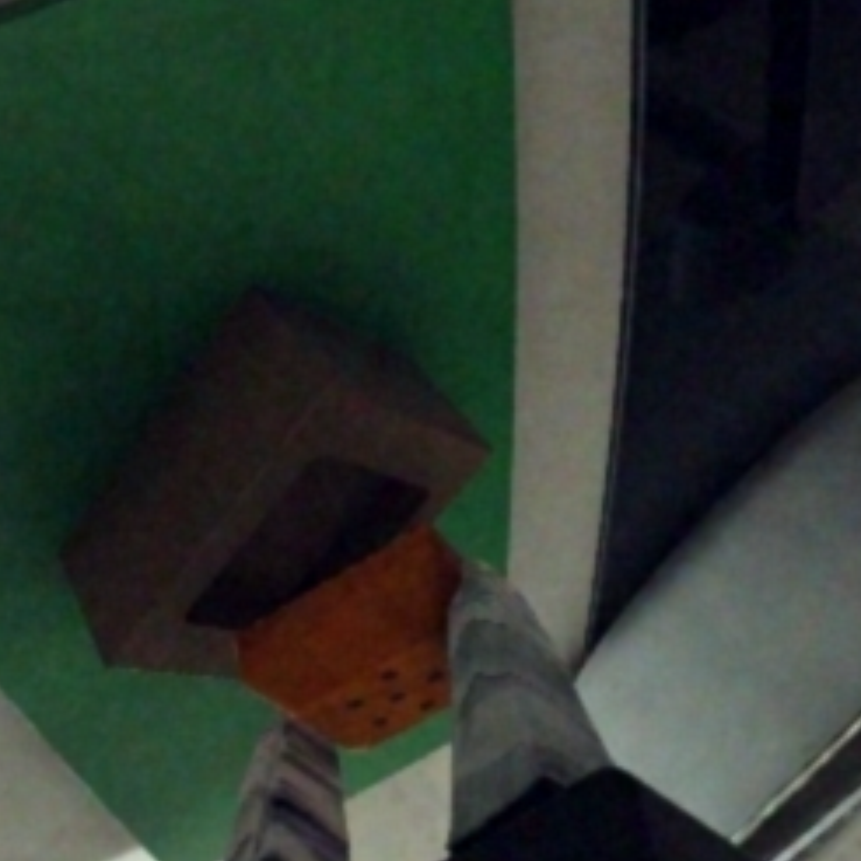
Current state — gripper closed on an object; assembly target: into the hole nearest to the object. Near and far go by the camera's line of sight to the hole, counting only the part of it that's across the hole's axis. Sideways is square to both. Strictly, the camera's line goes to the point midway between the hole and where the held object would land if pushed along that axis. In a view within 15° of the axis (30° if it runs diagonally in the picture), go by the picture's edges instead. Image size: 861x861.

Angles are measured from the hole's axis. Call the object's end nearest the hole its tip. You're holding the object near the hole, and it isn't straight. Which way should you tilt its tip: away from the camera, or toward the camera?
toward

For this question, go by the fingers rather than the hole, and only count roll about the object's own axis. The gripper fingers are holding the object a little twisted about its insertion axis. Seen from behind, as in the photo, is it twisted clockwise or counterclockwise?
Clockwise

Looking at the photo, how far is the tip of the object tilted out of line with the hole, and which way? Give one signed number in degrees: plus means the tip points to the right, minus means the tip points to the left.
13°

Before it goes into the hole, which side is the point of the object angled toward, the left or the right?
It's angled toward the right.

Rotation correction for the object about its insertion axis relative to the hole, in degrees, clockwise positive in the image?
-17

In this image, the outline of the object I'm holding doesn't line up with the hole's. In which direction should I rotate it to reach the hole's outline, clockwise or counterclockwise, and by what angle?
Counterclockwise, 17°.

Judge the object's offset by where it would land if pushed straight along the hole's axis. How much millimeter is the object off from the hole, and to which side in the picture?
3.3 mm to the right

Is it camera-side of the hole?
No.

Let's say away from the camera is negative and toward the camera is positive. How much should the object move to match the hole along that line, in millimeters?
+6.5 mm
